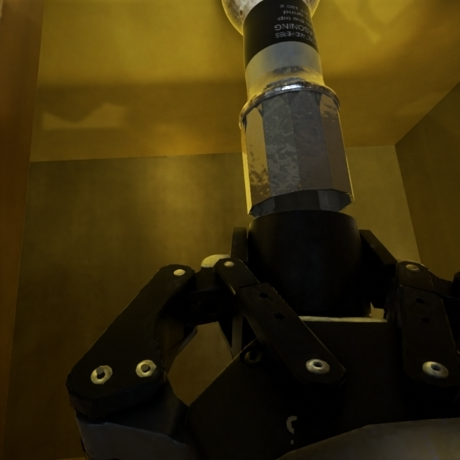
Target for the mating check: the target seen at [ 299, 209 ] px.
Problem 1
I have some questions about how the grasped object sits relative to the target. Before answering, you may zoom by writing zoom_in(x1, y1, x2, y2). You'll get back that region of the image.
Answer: zoom_in(260, 150, 430, 320)
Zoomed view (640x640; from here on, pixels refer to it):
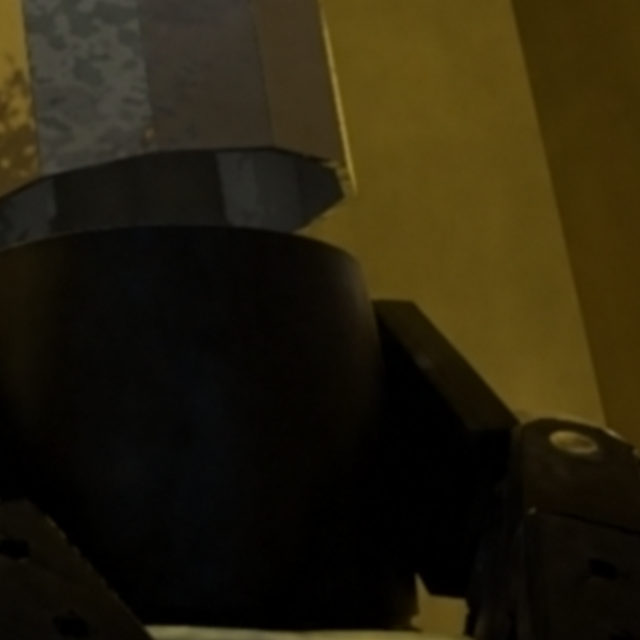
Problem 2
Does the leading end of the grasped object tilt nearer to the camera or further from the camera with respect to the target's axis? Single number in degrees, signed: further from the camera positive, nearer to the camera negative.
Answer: 0
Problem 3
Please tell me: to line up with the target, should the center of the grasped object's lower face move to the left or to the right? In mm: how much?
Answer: 0 mm
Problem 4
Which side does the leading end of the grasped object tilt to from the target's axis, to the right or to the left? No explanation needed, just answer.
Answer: right
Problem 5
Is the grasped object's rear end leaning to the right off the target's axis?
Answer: no
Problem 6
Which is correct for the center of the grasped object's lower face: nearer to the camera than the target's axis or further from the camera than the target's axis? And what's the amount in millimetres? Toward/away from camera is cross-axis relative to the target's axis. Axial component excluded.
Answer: further, 6 mm
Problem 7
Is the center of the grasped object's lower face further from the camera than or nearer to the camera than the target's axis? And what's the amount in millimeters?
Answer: further, 6 mm
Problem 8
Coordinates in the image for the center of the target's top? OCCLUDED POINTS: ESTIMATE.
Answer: (149, 222)
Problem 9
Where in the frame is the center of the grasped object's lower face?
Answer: (155, 278)
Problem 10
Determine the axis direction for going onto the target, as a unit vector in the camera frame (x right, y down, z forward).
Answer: [-0.07, -0.96, 0.26]
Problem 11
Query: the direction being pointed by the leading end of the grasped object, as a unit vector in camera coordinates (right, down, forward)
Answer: [0.02, -0.97, 0.23]
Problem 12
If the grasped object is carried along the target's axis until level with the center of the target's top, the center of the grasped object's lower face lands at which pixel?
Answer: (149, 236)
